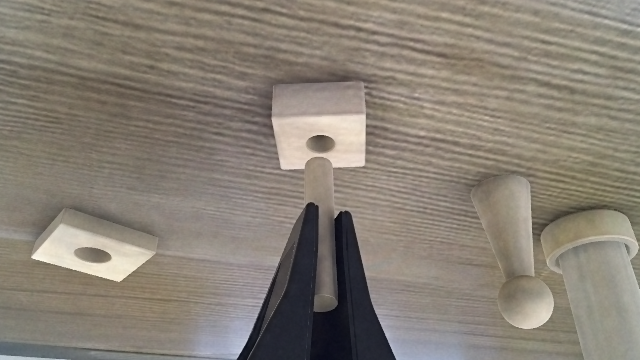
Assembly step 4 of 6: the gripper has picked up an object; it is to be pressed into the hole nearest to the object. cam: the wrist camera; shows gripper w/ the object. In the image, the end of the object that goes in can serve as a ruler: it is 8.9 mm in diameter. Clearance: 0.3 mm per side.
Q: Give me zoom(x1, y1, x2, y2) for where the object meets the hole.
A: zoom(210, 80, 400, 270)
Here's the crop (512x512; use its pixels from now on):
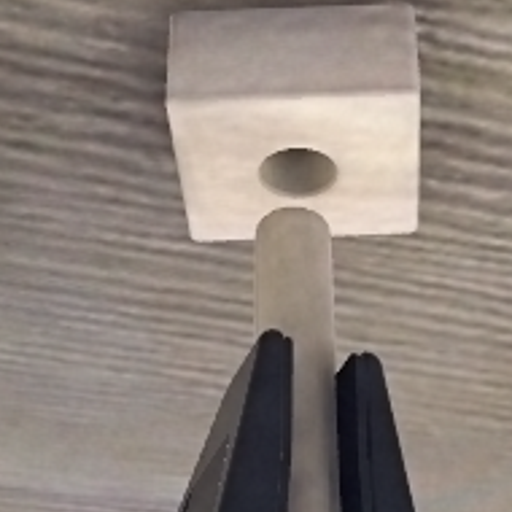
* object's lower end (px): (292, 230)
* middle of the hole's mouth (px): (297, 175)
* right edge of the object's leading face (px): (330, 229)
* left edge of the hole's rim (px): (258, 175)
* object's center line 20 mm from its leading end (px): (295, 365)
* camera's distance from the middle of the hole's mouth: 18.8 cm
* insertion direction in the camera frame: [-0.01, -0.82, 0.57]
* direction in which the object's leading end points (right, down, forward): [-0.02, -0.75, 0.66]
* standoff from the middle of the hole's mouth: 13 mm
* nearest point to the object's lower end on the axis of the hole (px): (298, 263)
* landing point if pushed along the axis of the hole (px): (292, 140)
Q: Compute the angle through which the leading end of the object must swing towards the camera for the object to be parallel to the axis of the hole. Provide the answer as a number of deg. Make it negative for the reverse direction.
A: 7.0
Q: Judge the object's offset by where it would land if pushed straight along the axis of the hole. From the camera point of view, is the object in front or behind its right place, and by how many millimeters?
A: In front, 7 mm
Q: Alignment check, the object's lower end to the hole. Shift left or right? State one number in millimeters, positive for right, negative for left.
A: 1
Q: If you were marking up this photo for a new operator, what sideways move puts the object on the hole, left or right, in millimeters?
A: Right, 1 mm
